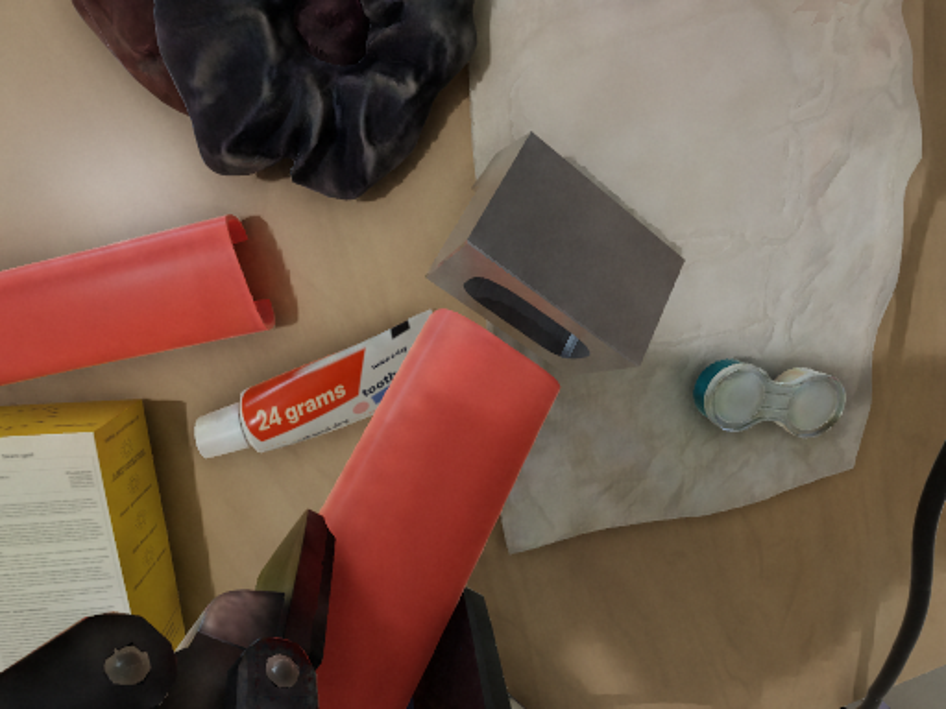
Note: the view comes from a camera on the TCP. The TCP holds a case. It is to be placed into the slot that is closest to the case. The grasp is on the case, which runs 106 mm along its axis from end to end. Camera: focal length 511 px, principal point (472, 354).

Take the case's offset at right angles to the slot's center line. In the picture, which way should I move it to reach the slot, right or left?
right
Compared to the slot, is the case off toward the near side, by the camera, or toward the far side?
Toward the near side, 5.2 mm.
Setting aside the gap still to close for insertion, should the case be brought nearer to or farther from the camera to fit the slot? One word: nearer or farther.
farther
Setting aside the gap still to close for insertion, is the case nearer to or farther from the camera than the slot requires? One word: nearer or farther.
nearer
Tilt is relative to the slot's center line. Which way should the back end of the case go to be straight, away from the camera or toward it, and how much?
Away from the camera, 7 degrees.
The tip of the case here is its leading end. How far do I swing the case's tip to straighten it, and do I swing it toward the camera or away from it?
7°, toward the camera
